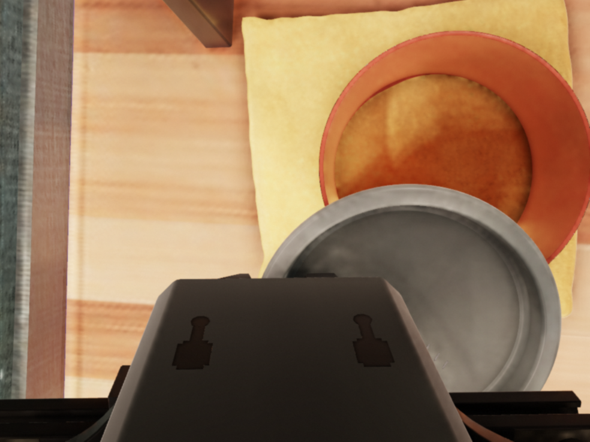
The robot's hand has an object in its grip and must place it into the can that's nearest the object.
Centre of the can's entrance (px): (452, 166)
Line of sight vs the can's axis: 7 degrees
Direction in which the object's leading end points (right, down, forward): [0.06, -0.29, 0.96]
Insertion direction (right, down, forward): [0.14, -0.04, 0.99]

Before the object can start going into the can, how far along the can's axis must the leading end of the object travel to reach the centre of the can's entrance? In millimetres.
Unclear from nearly end-on: roughly 2 to 18 mm. A look from the side would settle it.
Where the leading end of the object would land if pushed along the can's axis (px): (398, 311)

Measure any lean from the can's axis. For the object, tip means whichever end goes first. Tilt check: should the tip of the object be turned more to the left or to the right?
right

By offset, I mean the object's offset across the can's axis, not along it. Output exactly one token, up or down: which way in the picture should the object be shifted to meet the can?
up

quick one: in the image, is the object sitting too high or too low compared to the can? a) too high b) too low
b

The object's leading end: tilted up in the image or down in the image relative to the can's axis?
Up
